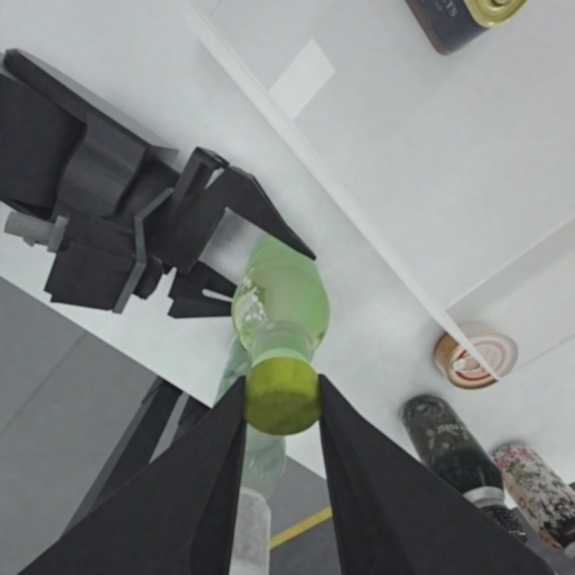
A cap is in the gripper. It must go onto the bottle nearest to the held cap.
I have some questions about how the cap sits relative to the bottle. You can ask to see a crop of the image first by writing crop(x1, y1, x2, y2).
crop(220, 330, 350, 460)
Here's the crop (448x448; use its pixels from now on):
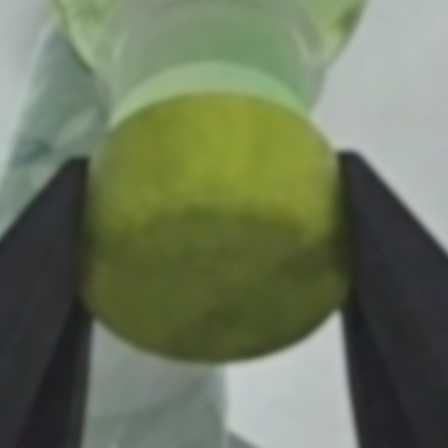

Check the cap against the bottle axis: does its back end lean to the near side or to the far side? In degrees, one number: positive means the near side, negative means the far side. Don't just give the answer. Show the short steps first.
Leading end at (214, 184)
10 mm back along its center line: (214, 258)
If it were straight, that would be at (215, 252)
The difference has a component of 7.0 px to the far side
At about 6.73 px/mm, that's 7.0 / 6.73 = 1.0 mm
Its back end leans asin(1.0 / 10) = 6° that way, so its leading end points to the near side
Final answer: -6

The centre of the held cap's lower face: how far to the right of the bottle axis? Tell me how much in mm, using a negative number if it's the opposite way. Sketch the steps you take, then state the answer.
Leading end at (214, 184), bottle at (211, 147)
Gap along the axis ≈ 4.3 mm
Pushed straight on, it lands at (214, 158)
Its miss has a component of 2.5 px right
Scale that way ≈ 8.06 px/mm
Offset = 2.5 / 8.06 = 0.3 mm
Final answer: 0.3

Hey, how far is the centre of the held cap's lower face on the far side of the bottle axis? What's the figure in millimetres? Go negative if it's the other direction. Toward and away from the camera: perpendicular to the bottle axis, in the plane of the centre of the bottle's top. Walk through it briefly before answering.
Leading end at (214, 184), bottle at (211, 147)
Gap along the axis ≈ 4.3 mm
Pushed straight on, it lands at (214, 158)
Its miss has a component of 10.9 px to the far side
Scale that way ≈ 6.32 px/mm
Offset = 10.9 / 6.32 = 1.7 mm
Final answer: 1.7
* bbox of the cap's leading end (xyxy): [88, 91, 340, 265]
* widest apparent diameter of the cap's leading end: 252 px
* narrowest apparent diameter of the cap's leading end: 173 px
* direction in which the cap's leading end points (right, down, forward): [-0.02, -0.49, 0.87]
